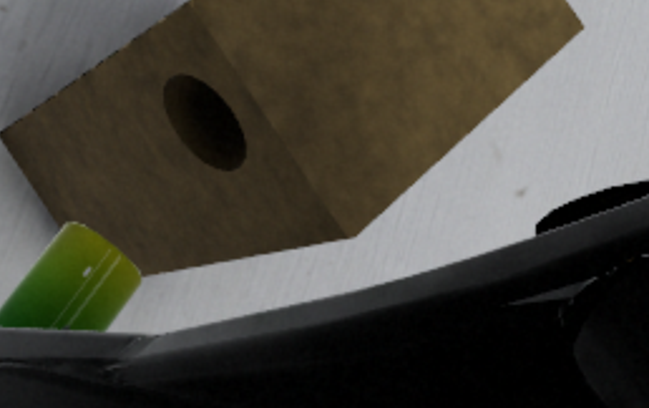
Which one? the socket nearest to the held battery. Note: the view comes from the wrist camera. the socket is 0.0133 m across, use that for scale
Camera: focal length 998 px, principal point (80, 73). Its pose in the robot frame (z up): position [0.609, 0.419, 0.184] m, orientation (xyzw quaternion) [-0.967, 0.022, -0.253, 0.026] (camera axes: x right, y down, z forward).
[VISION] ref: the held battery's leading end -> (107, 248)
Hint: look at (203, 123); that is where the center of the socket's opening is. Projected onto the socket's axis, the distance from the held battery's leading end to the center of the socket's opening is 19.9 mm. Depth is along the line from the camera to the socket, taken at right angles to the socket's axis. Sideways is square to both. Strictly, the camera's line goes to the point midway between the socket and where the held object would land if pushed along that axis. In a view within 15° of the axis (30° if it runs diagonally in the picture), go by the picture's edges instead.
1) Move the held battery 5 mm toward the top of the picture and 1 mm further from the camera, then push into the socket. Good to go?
No. Tilt the held battery's back end 14.5° toward the top of the picture and 11.1° nearer to the camera, pivoting on its leading end. Then make that move, and guide it straight in.
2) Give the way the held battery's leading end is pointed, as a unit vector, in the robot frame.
[0.70, 0.71, 0.08]
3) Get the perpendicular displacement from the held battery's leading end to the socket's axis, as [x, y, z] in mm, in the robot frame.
[-1.8, 3.4, -2.8]
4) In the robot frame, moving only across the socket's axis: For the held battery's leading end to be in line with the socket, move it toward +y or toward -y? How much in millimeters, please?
+y, 3 mm
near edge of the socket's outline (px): (227, 103)
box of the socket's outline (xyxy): [163, 74, 246, 171]
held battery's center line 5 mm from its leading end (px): (78, 286)
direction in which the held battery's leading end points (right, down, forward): [0.61, -0.73, 0.30]
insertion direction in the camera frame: [0.74, -0.49, 0.45]
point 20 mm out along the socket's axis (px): (76, 217)
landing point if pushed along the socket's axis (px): (232, 151)
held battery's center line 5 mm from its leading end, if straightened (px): (72, 276)
